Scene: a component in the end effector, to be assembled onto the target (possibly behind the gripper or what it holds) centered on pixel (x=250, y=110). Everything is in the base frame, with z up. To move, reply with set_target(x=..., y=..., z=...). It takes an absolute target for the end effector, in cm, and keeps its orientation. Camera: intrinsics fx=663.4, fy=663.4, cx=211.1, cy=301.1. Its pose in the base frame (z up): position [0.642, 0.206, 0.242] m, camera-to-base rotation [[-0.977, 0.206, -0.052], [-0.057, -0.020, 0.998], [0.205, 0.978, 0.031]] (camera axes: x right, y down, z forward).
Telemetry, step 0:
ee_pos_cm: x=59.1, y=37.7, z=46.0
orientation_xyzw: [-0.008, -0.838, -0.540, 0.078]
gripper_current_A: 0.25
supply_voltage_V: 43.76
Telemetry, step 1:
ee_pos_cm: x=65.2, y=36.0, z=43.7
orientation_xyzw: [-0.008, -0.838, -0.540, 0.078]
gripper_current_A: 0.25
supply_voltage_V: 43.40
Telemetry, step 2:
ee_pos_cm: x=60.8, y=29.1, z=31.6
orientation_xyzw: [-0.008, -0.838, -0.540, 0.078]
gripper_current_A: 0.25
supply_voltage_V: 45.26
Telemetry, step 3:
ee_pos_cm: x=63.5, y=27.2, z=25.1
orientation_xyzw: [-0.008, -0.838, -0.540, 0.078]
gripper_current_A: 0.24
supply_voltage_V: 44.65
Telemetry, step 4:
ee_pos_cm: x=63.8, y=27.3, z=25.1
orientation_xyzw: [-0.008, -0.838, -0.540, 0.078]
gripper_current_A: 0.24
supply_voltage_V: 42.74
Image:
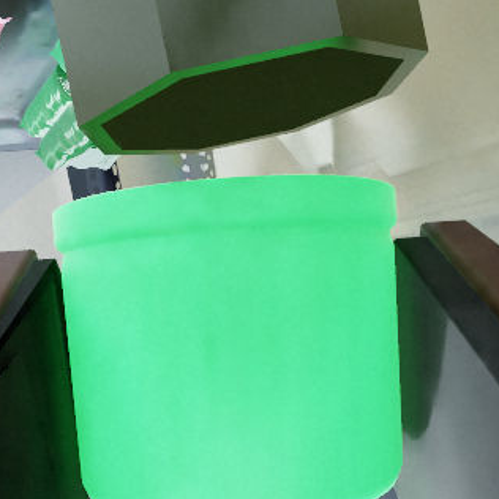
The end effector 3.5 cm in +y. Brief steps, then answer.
Now at x=63.8, y=27.3, z=25.1
Move by x=0.0, y=3.5, z=0.0
x: 63.8 + 0.0 = 63.8
y: 27.3 + 3.5 = 30.8
z: 25.1 + 0.0 = 25.1
Answer: set_target(x=63.8, y=30.8, z=25.1)
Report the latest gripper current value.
0.24 A
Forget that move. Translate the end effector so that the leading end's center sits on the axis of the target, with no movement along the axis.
set_target(x=63.6, y=26.1, z=25.1)
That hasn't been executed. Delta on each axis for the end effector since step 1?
x=-1.4, y=-8.7, z=-18.6
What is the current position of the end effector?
x=63.8, y=27.3, z=25.1
